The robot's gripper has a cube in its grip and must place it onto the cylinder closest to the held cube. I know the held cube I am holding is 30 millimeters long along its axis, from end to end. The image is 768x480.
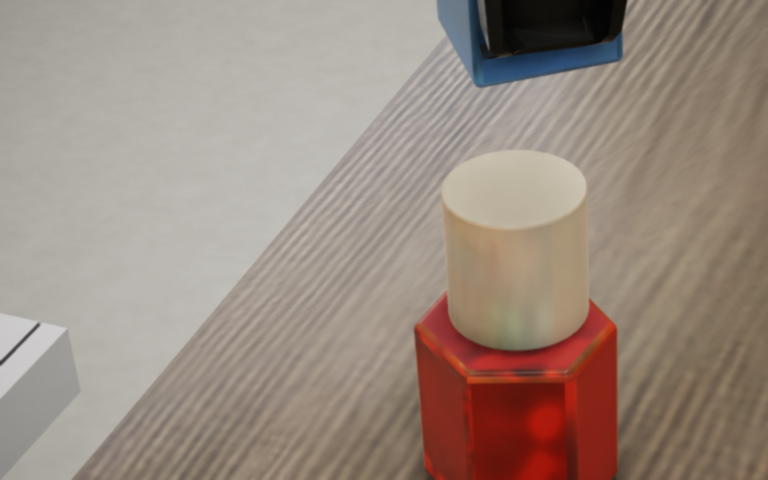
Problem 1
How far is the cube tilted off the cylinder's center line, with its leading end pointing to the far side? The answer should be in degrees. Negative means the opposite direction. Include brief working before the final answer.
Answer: If it were straight, the cube would be seen about 62° from end-on
It's seen about 61° from end-on
Its back end leans 62 - 61 = 1° to the near side, so its leading end points to the far side
=> +1
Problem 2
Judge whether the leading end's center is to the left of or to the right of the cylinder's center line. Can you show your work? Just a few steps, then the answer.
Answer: Leading end at (528,40), cylinder at (513,186)
Gap along the axis ≈ 30.5 mm
Pushed straight on, it lands at (533,177)
Its miss has a component of 20.1 px right
Scale that way ≈ 5.1 px/mm
Offset = 20.1 / 5.1 = 3.9 mm
=> Right
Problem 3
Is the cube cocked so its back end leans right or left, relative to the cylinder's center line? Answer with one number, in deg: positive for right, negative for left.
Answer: -1
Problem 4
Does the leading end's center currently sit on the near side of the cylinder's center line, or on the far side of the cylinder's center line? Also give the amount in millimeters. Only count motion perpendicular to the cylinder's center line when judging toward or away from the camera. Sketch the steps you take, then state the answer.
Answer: Leading end at (528,40), cylinder at (513,186)
Gap along the axis ≈ 30.5 mm
Pushed straight on, it lands at (533,177)
Its miss has a component of 7.9 px to the far side
Scale that way ≈ 2.71 px/mm
Offset = 7.9 / 2.71 = 2.9 mm
=> Far side, 2.9 mm
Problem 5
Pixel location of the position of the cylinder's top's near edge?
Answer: (514,227)
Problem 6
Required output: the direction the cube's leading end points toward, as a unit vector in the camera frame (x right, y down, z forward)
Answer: [0.09, 0.82, 0.56]
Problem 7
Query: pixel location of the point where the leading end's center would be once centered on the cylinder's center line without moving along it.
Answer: (507,49)
